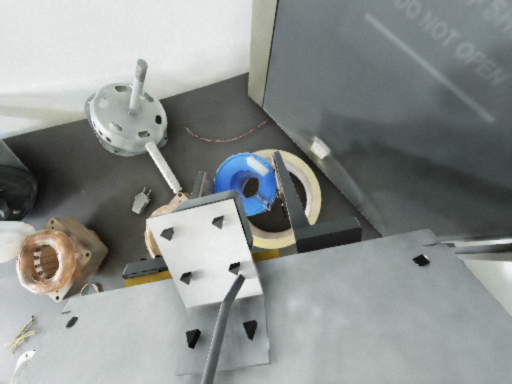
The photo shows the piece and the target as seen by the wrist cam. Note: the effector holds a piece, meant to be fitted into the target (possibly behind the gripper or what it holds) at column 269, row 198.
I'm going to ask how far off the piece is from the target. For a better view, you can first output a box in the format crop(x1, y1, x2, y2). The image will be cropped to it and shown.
crop(160, 100, 340, 280)
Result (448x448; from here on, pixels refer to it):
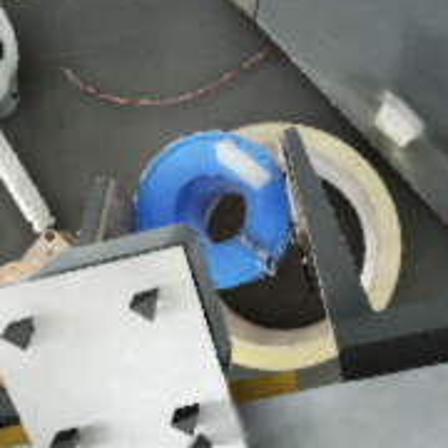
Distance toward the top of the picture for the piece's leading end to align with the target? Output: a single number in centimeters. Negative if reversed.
-0.91
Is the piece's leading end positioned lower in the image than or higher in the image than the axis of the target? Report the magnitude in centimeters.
0.91 cm higher
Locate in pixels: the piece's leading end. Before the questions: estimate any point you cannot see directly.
(232, 221)
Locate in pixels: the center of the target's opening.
(272, 244)
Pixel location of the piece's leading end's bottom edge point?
(232, 284)
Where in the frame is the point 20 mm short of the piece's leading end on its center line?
(223, 216)
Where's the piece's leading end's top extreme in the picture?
(233, 160)
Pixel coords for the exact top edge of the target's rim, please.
(272, 144)
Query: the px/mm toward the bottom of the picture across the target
2.5
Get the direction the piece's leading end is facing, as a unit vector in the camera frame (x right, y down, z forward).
[0.15, 0.07, 0.99]
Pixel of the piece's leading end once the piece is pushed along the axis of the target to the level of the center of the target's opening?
(233, 221)
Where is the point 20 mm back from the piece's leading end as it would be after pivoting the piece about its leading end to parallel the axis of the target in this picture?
(223, 217)
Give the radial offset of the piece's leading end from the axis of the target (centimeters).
1.82
